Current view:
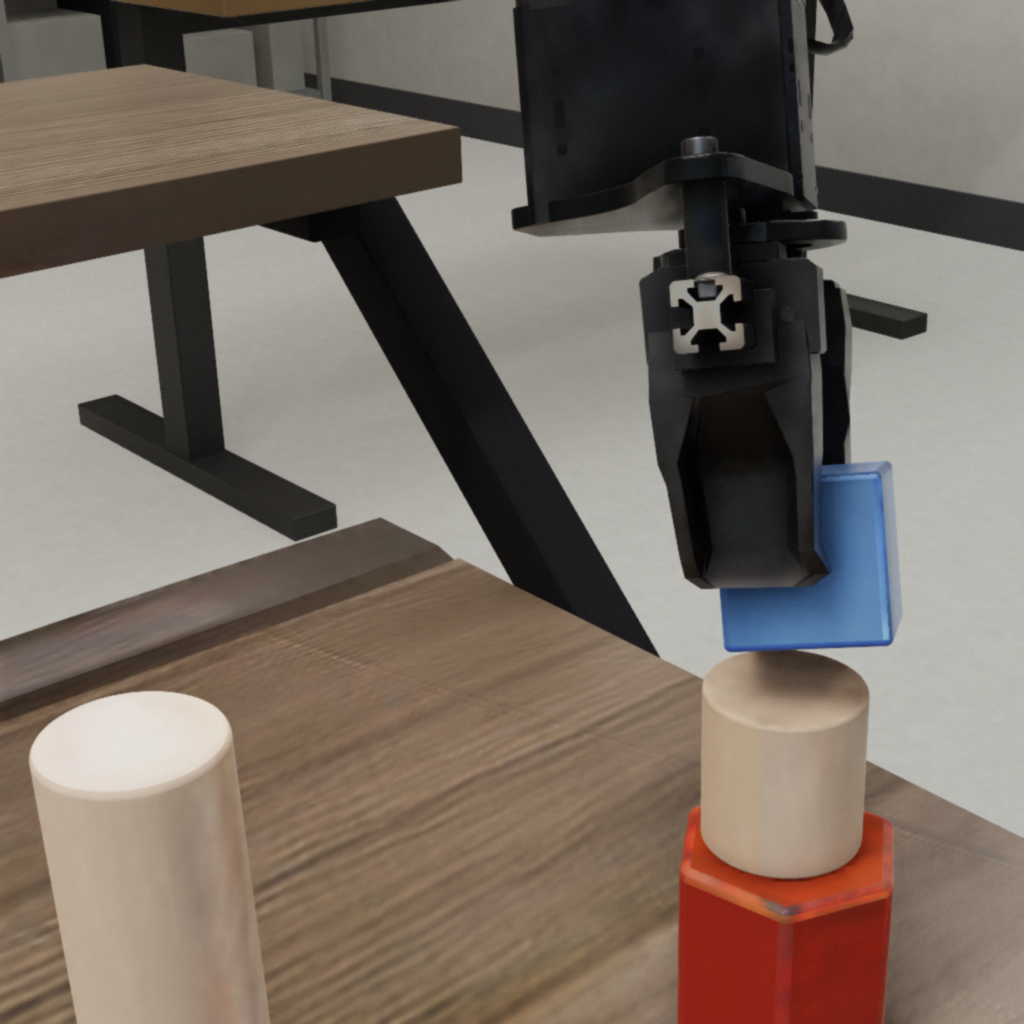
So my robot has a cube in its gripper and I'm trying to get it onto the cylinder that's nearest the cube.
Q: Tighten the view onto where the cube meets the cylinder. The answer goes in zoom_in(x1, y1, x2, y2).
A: zoom_in(584, 510, 1024, 950)
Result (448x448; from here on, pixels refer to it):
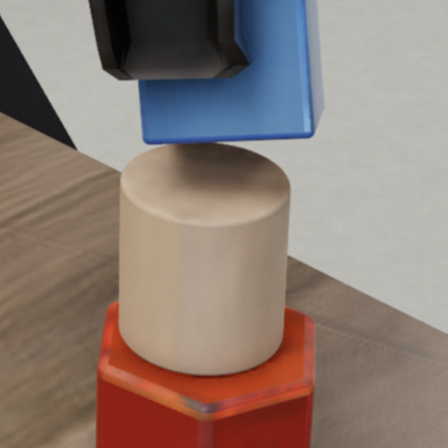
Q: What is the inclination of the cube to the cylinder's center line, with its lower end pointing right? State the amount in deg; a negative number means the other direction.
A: 7
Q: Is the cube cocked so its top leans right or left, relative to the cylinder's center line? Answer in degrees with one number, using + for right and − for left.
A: -7
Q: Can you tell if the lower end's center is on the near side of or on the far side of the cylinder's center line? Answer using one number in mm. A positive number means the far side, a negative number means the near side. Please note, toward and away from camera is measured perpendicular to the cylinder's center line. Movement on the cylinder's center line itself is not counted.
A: 3.9
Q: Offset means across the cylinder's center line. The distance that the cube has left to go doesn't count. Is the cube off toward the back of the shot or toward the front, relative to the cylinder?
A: Toward the back
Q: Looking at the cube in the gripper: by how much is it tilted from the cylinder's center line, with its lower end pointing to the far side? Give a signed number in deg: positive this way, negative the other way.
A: -18
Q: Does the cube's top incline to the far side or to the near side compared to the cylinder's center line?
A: Far side
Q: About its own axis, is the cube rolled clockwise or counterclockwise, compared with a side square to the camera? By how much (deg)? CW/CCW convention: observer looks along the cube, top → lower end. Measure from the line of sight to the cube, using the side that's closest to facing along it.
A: Clockwise, 7 deg
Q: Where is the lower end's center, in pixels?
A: [236, 128]
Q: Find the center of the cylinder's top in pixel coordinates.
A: [204, 179]
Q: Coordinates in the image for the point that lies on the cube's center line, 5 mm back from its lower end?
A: [234, 99]
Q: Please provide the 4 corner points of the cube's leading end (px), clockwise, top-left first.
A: [167, 118], [325, 111], [315, 139], [141, 146]
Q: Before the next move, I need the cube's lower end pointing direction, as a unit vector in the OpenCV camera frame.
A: [0.09, 0.99, 0.07]
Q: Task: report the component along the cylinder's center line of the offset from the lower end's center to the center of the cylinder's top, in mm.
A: 8.2 mm
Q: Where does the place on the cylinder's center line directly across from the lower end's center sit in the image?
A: [206, 137]
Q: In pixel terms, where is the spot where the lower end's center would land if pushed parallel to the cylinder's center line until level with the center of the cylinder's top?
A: [234, 170]
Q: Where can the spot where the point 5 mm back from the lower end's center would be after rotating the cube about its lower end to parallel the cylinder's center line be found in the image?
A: [237, 102]
